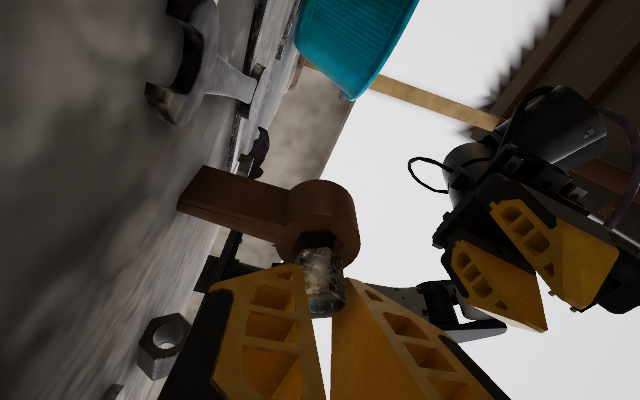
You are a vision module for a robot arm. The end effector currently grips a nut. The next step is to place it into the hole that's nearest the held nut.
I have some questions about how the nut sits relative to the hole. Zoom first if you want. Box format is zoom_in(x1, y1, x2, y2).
zoom_in(280, 220, 400, 340)
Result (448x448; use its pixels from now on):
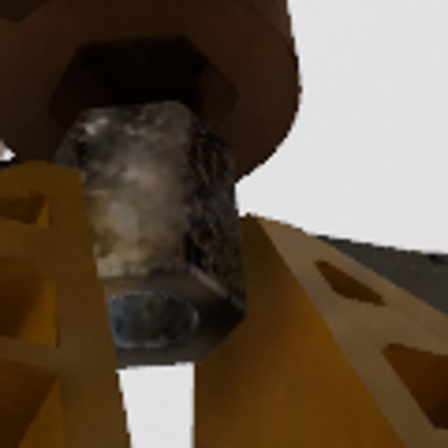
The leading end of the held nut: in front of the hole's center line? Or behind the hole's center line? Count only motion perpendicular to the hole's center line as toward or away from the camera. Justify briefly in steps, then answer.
Leading end at (141, 157), hole at (142, 102)
Gap along the axis ≈ 2.5 mm
Pushed straight in, it lands at (141, 139)
Its miss has a component of 37.1 px away from the viewer
Scale that way ≈ 6.52 px/mm
Offset = 37.1 / 6.52 = 5.7 mm
Answer: Behind
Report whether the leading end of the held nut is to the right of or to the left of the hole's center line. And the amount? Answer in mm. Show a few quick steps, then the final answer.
Leading end at (141, 157), hole at (142, 102)
Gap along the axis ≈ 2.5 mm
Pushed straight in, it lands at (141, 139)
Its miss has a component of 1.1 px to the left
Scale that way ≈ 9.31 px/mm
Offset = 1.1 / 9.31 = 0.1 mm
Answer: Left, 0.1 mm
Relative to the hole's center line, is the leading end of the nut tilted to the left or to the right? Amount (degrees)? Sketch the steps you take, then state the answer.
Leading end at (141, 157)
10 mm back along its center line: (142, 239)
If it were straight, that would be at (140, 235)
The difference has a component of 1.9 px to the right
At about 10.09 px/mm, that's 1.9 / 10.09 = 0.2 mm
Its tail end leans asin(0.2 / 10) = 1° that way, so its leading end points to the left
Answer: Left, 1 degree
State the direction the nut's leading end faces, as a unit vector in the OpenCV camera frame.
[-0.02, -0.64, 0.77]
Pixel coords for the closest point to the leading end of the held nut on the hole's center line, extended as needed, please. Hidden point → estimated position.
(142, 120)
